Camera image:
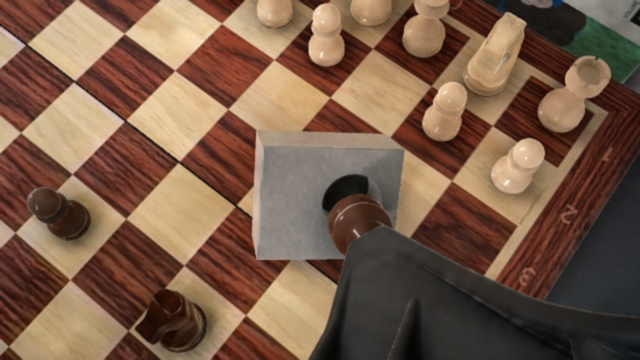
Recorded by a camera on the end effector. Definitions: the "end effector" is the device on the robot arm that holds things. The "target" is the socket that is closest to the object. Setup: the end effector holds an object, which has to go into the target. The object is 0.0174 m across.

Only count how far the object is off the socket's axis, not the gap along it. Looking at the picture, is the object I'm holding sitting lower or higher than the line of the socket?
lower
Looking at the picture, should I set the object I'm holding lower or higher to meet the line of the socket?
higher
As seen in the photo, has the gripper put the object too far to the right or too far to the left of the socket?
It has put it too far to the left.
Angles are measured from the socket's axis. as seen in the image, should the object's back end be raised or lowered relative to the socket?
it should be raised.
